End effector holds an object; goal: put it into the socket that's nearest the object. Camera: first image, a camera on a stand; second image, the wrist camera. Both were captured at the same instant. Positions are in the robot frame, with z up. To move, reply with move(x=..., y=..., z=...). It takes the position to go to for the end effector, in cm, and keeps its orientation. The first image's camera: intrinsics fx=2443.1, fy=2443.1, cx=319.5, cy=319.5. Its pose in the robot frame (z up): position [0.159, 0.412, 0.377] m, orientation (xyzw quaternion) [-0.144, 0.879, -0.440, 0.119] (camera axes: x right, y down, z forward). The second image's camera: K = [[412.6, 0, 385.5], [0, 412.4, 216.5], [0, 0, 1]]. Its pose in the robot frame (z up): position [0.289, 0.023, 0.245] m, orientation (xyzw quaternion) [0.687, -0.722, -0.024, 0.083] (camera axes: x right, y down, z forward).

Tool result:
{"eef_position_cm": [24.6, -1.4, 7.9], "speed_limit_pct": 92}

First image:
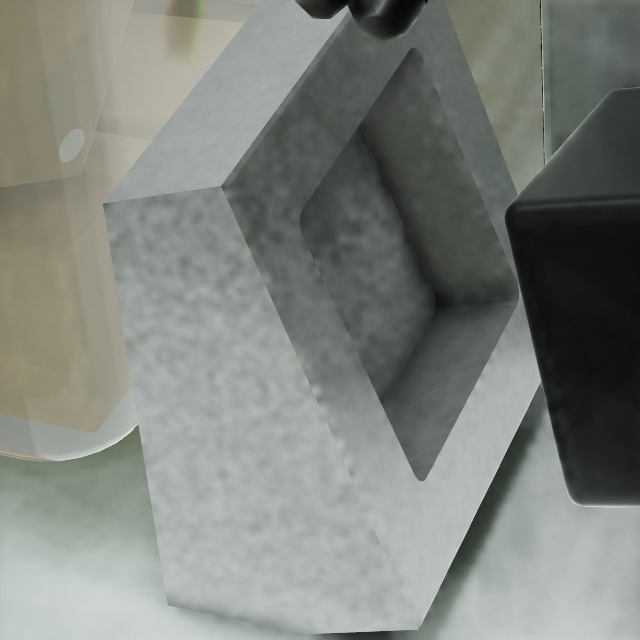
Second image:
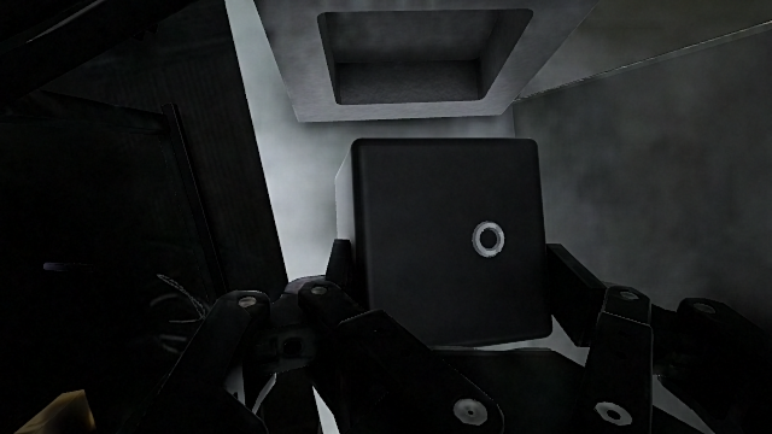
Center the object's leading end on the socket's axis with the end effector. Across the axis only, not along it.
move(x=25.0, y=-1.2, z=9.3)
